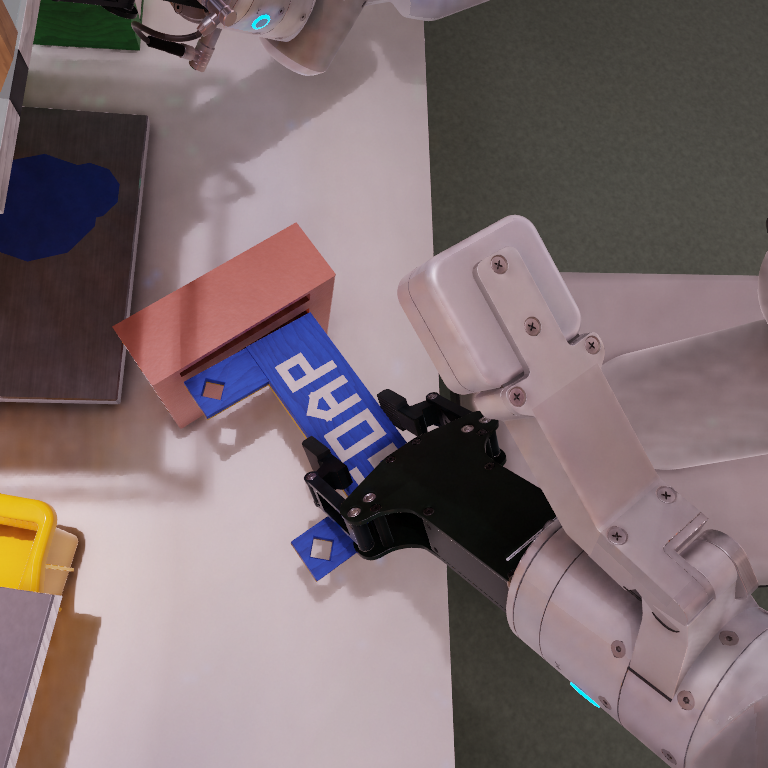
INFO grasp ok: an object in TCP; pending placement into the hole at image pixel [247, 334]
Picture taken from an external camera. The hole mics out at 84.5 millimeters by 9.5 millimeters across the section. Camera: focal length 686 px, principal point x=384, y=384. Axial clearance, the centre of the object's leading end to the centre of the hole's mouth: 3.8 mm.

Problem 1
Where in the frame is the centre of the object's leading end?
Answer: x=249, y=347
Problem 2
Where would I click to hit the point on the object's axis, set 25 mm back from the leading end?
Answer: x=273, y=382
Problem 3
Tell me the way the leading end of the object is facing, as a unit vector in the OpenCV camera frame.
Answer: [-0.59, -0.78, 0.20]
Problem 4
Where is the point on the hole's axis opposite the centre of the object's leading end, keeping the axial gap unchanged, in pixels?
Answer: x=251, y=340
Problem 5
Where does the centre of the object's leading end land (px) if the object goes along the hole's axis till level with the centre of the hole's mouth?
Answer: x=245, y=342
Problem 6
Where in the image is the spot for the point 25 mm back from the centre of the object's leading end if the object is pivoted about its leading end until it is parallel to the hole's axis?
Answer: x=274, y=382
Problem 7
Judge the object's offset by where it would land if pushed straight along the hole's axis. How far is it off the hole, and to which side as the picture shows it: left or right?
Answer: 3 mm to the left
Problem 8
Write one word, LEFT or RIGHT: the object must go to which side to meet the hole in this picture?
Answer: RIGHT
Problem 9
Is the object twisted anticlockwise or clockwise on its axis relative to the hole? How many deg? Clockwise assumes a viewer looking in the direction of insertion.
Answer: 6° clockwise
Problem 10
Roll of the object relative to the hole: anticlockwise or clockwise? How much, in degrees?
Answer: 6° clockwise
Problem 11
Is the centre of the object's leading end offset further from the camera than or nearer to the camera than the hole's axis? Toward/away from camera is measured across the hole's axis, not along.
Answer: further
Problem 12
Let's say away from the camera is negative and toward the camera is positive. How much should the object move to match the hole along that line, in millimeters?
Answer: +9 mm
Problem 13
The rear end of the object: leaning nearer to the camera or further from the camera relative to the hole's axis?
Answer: nearer
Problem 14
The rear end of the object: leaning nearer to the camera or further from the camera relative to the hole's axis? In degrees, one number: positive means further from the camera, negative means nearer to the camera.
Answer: -2
